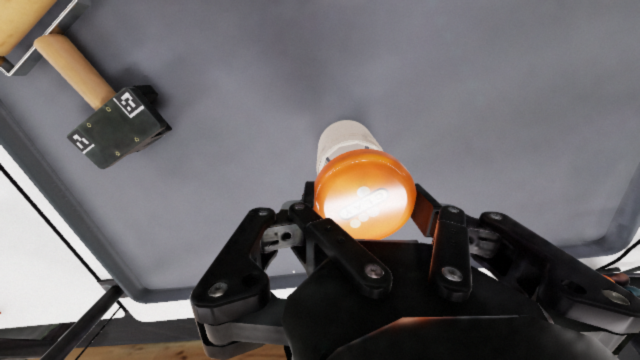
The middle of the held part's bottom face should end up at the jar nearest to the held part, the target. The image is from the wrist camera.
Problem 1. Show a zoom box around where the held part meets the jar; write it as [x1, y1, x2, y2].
[270, 90, 450, 270]
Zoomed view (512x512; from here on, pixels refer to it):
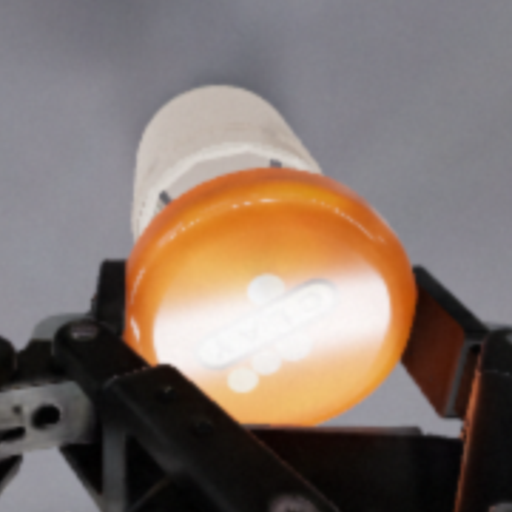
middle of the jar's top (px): (237, 241)
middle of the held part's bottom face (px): (259, 297)
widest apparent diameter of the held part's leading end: 282 px
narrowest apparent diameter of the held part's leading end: 235 px
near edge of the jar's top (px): (210, 151)
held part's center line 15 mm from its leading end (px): (269, 329)
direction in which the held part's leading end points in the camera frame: [0.00, -0.45, 0.89]
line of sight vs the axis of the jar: 26°
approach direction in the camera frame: [0.02, -0.44, 0.90]
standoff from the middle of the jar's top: 47 mm
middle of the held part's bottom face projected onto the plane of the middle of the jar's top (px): (238, 227)
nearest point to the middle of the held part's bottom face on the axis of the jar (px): (257, 314)
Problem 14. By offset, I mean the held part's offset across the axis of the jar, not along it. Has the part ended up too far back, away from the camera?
No
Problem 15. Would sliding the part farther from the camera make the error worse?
No
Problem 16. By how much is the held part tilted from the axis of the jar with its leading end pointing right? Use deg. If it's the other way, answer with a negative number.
0
